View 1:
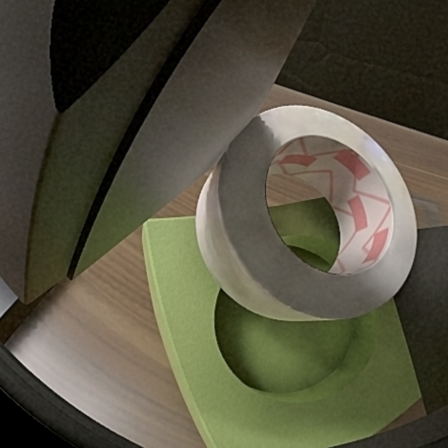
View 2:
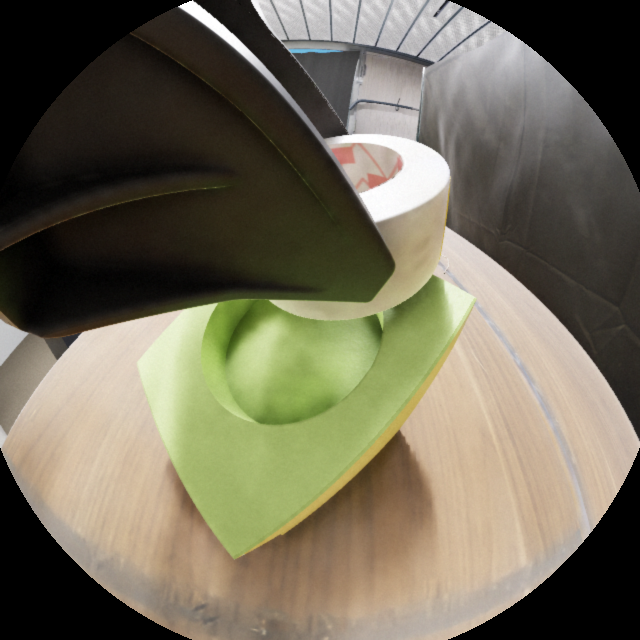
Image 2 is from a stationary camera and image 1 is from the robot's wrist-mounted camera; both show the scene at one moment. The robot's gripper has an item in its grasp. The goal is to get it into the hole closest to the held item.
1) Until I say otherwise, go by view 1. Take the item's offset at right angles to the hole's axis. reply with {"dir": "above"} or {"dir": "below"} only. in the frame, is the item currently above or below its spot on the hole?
{"dir": "above"}

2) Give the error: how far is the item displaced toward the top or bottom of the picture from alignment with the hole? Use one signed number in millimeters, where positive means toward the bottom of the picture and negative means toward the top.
-34.7 mm
